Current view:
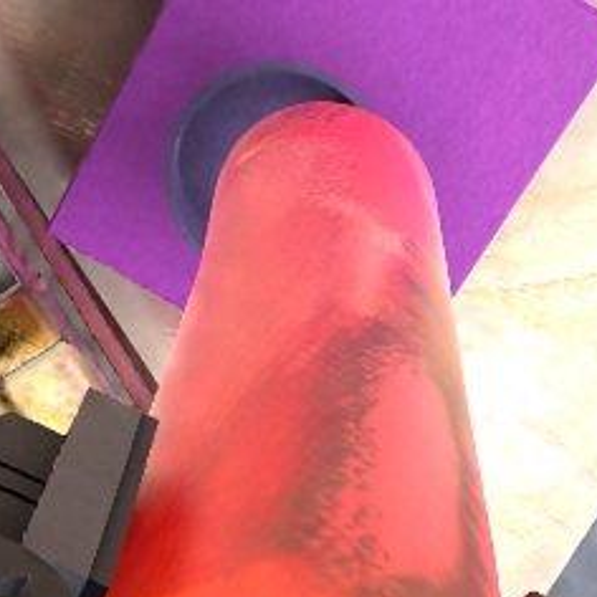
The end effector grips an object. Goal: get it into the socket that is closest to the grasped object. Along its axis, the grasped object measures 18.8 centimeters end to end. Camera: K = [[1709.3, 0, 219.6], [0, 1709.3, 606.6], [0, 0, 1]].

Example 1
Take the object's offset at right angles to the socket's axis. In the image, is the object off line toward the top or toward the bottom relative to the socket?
Toward the top
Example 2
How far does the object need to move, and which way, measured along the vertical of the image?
1 mm toward the bottom
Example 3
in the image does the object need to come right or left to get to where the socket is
left
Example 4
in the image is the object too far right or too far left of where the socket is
too far right
